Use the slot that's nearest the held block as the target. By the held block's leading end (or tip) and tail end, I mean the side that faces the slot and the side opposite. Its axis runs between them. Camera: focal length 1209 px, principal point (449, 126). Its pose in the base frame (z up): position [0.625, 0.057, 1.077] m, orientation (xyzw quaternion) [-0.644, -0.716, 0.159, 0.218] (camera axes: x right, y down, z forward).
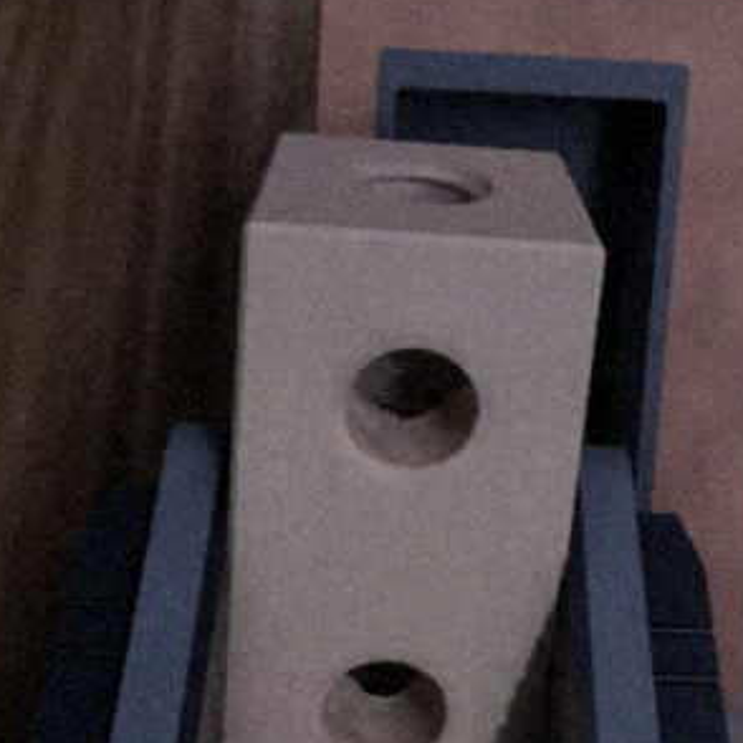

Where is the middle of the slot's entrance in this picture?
(514, 360)
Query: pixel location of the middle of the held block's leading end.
(397, 407)
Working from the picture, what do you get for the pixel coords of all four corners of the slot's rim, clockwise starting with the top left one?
(395, 86), (668, 100), (624, 614), (369, 606)
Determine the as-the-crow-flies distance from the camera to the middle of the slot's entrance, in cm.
14.3 cm
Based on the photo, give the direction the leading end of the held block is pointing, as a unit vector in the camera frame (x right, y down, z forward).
[-0.04, -0.25, 0.97]
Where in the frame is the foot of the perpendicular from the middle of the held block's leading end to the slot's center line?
(519, 379)
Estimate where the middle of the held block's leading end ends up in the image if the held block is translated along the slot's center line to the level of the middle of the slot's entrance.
(397, 388)
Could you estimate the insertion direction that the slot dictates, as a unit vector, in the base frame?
[-0.64, -0.01, -0.77]
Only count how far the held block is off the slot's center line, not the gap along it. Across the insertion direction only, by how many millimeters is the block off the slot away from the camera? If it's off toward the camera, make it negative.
+1.3 mm
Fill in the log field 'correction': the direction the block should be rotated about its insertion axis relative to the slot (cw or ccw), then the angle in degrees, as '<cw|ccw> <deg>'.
ccw 2
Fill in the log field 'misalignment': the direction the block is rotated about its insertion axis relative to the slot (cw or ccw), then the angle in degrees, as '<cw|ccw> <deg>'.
cw 2
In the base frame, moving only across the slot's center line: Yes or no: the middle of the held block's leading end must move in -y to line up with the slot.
no
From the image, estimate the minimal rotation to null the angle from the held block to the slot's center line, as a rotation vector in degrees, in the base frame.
[1, -5, 0]
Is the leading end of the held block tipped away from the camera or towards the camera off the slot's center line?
towards
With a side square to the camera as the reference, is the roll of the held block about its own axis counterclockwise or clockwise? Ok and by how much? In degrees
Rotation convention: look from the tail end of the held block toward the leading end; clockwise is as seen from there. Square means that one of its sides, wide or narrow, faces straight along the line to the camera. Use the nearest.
clockwise, 4°
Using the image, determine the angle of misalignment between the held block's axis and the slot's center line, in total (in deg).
5°
